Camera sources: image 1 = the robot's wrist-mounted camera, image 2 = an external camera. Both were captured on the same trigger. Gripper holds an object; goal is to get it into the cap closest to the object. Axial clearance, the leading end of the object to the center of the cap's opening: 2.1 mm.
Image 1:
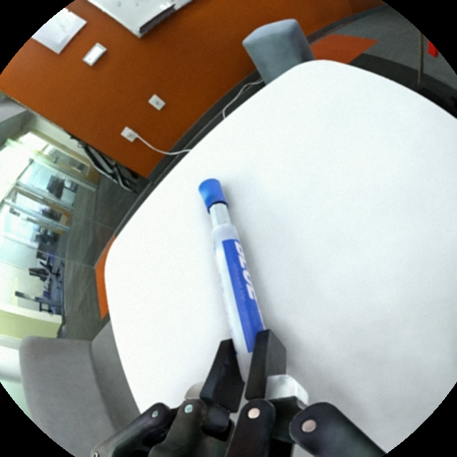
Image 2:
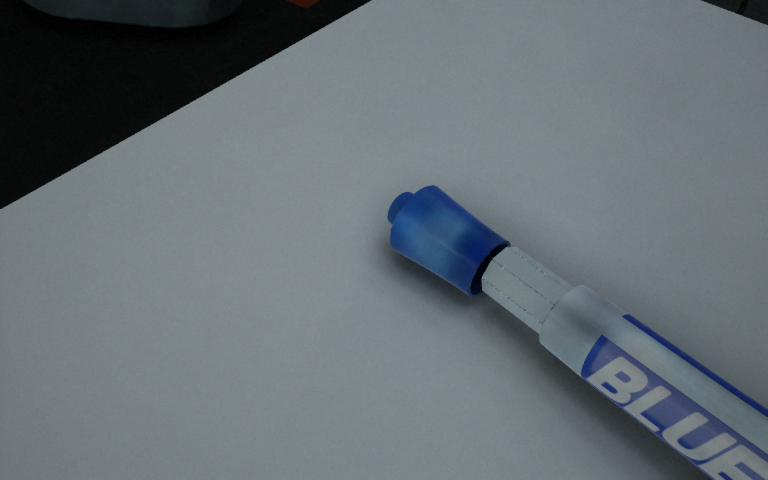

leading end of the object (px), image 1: (218, 209)
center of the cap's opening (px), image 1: (217, 208)
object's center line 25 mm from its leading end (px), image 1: (225, 238)
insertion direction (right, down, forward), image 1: [-0.31, -0.79, 0.53]
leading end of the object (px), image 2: (499, 268)
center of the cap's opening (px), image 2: (489, 269)
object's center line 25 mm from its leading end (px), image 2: (585, 331)
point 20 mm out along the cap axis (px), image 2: (559, 317)
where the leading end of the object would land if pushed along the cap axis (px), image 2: (492, 263)
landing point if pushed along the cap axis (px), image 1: (217, 207)
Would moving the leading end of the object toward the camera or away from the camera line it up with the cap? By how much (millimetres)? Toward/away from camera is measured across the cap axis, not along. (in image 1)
2 mm away
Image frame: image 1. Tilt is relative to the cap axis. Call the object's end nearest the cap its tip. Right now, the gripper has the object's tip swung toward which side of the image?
Right
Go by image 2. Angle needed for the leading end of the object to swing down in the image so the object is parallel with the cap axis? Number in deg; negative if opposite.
2
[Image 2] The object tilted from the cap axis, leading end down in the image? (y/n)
no
